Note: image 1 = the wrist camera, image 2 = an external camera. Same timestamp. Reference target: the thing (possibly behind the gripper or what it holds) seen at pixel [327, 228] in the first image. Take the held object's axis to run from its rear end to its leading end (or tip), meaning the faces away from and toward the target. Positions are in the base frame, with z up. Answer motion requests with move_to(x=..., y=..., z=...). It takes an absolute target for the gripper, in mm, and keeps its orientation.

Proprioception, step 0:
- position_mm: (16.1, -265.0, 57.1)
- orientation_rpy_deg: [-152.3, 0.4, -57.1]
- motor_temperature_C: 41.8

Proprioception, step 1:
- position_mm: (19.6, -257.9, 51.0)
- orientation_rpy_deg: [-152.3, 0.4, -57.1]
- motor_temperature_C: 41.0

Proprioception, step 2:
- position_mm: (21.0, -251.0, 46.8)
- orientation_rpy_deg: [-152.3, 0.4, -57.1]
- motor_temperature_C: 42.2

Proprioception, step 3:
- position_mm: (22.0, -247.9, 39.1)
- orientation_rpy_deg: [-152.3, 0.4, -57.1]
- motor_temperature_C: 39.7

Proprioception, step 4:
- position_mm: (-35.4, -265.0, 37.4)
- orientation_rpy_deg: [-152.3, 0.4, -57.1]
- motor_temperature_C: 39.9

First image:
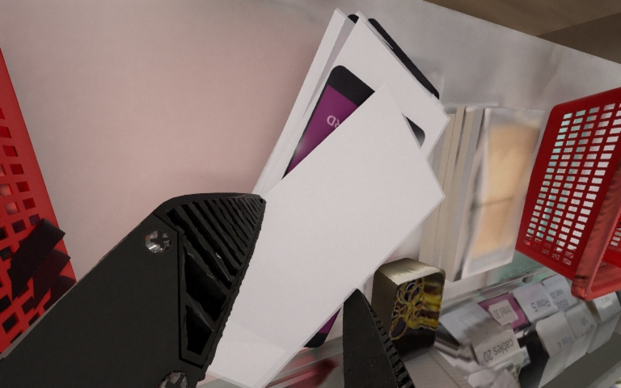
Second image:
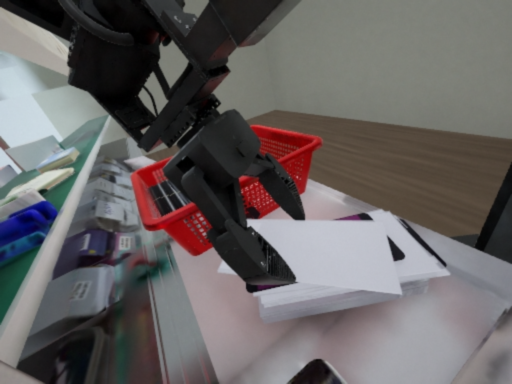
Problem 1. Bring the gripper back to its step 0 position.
move_to(x=16.1, y=-265.0, z=57.1)

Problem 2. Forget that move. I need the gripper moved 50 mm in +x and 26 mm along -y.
move_to(x=14.6, y=-291.0, z=37.4)
